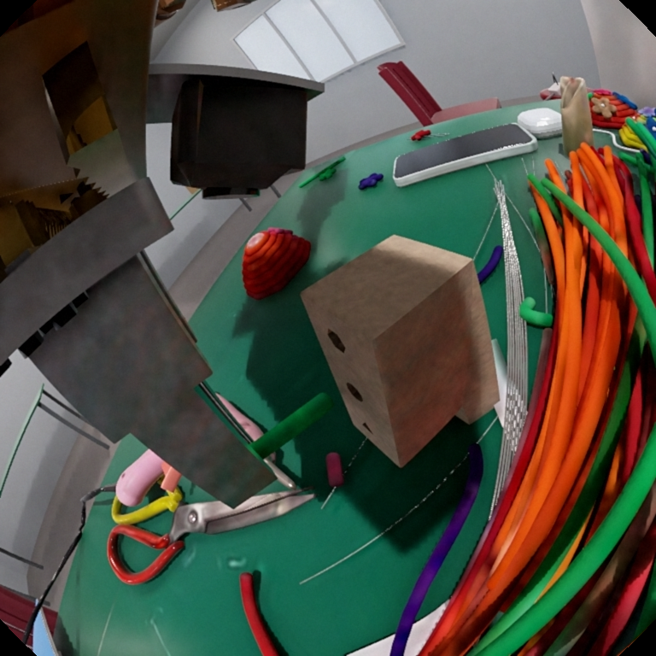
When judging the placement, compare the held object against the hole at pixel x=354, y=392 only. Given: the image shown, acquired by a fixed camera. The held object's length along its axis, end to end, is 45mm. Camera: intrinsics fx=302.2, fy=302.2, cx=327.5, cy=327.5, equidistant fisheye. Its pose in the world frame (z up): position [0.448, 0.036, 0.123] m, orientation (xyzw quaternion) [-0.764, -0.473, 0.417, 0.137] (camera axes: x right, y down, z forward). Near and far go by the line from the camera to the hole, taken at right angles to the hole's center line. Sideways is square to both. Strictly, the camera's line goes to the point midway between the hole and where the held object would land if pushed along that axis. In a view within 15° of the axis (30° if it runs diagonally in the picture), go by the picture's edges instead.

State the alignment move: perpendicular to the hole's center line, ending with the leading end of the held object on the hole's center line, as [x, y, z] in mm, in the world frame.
[7.2, 4.7, 4.7]

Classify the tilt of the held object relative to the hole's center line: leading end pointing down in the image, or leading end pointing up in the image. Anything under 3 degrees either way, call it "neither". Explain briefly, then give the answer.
Leading end at (329, 398)
20 mm back along its center line: (275, 438)
If it were straight, that would be at (276, 438)
The difference has a component of 0.5 px up in the image
At about 3.46 px/mm, that's 0.5 / 3.46 = 0.1 mm
Its rear end leans asin(0.1 / 20) = 0° that way
Answer: neither

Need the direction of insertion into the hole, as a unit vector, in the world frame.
[-0.41, 0.88, -0.25]

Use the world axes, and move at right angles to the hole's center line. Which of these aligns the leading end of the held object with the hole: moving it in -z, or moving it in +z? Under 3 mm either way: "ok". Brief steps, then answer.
Move down in the image ≈ 3.0 mm, along [0.74, 0.16, -0.65]
Move away from the camera ≈ -9.3 mm, along [-0.53, -0.45, -0.72]
z: 3.0 × -0.65 + -9.3 × -0.72 = 4.7 mm
Answer: +z

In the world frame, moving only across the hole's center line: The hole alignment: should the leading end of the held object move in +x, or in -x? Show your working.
Move down in the image ≈ 3.0 mm, along [0.74, 0.16, -0.65]
Move away from the camera ≈ -9.3 mm, along [-0.53, -0.45, -0.72]
x: 3.0 × 0.74 + -9.3 × -0.53 = 7.1 mm
Answer: +x

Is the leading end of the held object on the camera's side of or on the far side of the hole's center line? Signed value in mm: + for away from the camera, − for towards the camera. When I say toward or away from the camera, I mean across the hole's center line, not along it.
+9.3

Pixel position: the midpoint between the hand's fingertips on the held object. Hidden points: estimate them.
(242, 471)

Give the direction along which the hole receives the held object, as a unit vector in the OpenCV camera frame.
[0.78, -0.55, 0.31]

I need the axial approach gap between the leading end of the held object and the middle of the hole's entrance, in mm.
4.6

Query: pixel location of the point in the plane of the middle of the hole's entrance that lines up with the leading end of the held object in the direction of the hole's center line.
(341, 388)

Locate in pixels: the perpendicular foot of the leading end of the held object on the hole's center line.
(341, 402)

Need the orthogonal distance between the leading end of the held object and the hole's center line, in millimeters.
9.8
